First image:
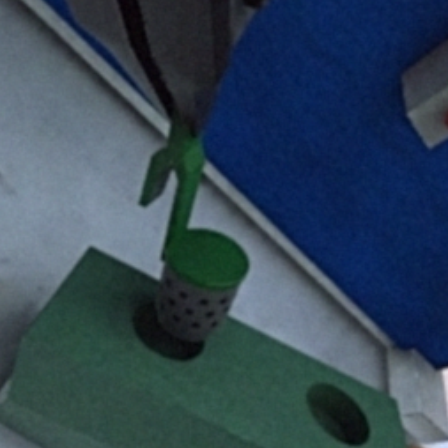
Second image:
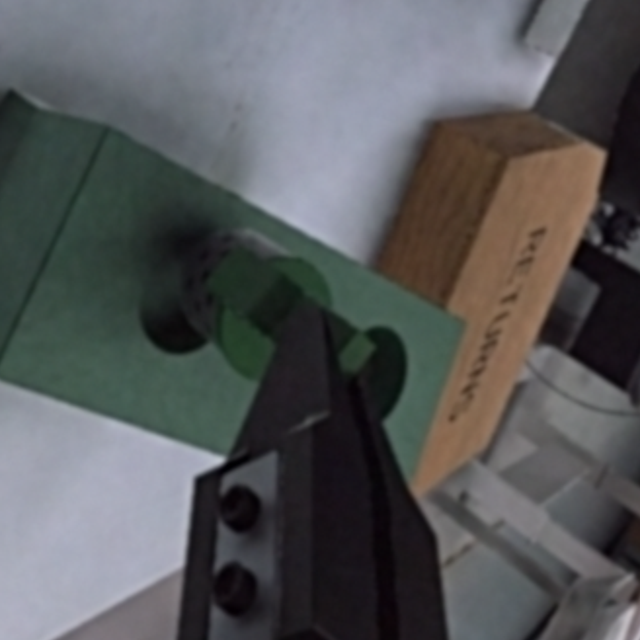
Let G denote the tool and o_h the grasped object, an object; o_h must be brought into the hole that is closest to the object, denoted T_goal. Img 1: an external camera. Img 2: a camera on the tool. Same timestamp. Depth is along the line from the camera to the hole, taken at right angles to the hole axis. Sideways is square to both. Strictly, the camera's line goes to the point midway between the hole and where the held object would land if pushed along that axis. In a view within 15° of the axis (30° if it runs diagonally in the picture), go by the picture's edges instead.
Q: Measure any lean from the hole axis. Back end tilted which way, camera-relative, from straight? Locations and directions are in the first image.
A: Toward the camera.
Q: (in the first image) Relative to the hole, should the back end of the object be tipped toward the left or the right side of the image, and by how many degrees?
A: Toward the right side, 9 degrees
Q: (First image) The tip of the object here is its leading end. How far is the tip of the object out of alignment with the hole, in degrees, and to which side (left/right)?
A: 9 degrees, right
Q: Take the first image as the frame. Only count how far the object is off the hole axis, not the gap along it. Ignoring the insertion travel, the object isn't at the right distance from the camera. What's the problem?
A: It's too far from the camera.
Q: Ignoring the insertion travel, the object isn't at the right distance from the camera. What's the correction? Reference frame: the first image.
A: Bring it closer to the camera.
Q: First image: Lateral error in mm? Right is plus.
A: 3.2 mm
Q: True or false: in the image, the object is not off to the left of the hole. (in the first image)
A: True
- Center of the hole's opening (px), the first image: (169, 330)
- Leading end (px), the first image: (187, 318)
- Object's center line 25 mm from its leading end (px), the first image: (206, 261)
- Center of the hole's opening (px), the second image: (189, 294)
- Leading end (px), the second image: (221, 275)
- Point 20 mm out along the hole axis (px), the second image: (246, 320)
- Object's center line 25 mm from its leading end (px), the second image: (272, 315)
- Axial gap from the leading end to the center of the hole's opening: 2.7 mm
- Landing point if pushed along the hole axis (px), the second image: (214, 272)
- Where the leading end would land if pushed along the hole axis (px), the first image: (184, 324)
